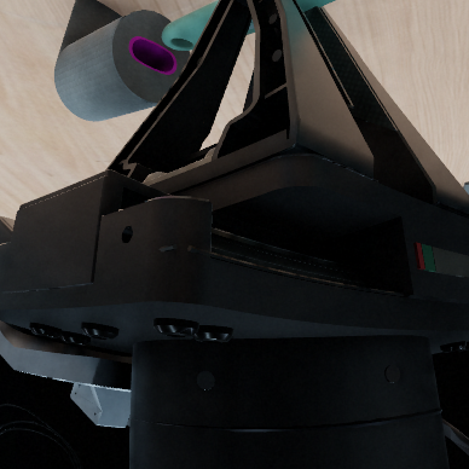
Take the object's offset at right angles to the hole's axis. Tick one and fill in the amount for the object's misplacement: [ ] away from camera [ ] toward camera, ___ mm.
Away from camera, 2.6 mm

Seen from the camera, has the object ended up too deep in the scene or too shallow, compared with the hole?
Too deep

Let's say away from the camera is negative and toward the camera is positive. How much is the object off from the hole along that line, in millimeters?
-2.6 mm

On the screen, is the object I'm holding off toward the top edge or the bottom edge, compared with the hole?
top

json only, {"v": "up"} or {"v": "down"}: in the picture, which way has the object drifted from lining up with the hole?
{"v": "up"}

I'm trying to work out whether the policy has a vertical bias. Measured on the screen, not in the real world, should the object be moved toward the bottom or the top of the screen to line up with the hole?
Bottom
